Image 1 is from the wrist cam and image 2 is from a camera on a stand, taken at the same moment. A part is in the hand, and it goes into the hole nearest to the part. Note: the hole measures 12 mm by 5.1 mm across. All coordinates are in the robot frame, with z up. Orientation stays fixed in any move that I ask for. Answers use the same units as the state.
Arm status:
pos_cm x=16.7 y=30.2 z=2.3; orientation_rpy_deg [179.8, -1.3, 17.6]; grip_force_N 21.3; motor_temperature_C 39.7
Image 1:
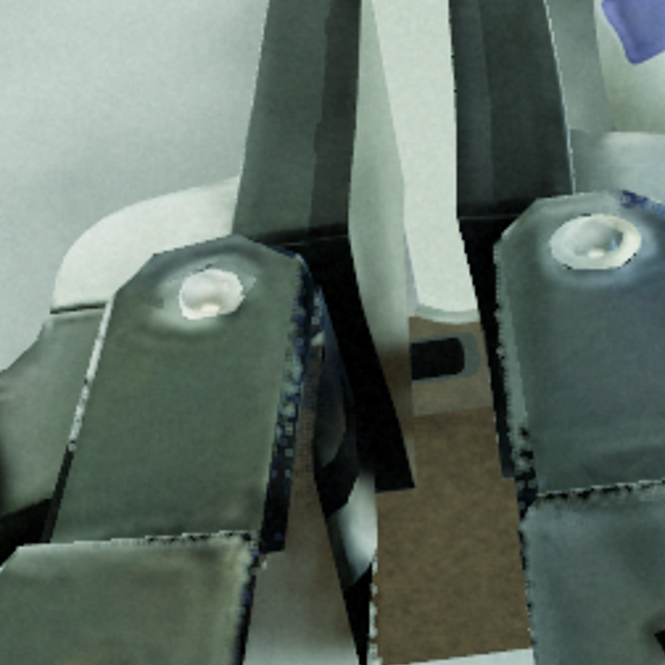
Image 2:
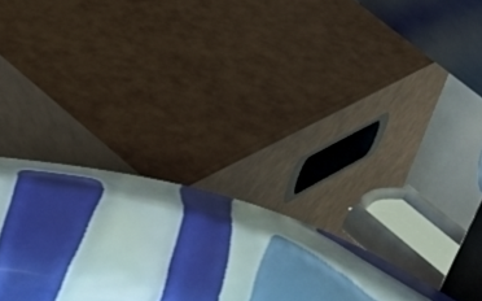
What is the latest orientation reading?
[179.8, -1.3, 17.6]
